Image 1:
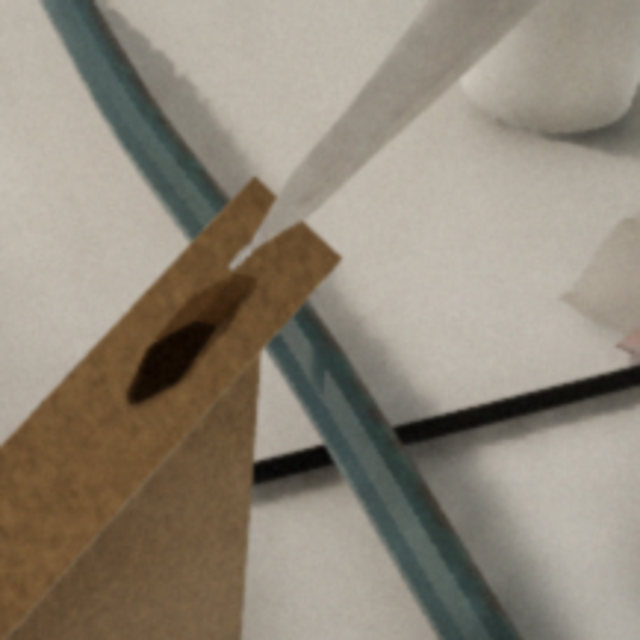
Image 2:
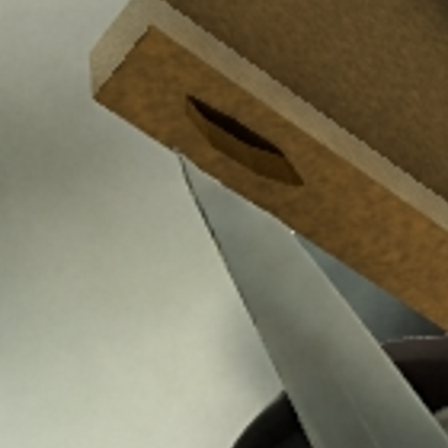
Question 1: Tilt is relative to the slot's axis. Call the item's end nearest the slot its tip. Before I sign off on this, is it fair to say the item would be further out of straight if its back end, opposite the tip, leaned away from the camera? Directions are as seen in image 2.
Yes
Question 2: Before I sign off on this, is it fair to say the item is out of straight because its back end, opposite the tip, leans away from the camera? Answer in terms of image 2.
Yes
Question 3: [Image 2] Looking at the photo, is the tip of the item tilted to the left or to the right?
To the left.
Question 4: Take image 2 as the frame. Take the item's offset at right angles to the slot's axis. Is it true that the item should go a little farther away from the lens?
Yes
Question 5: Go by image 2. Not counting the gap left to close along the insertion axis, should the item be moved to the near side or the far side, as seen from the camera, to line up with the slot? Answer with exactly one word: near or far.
far
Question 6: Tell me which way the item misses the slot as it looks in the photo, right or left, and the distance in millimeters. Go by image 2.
Left, 3 millimeters
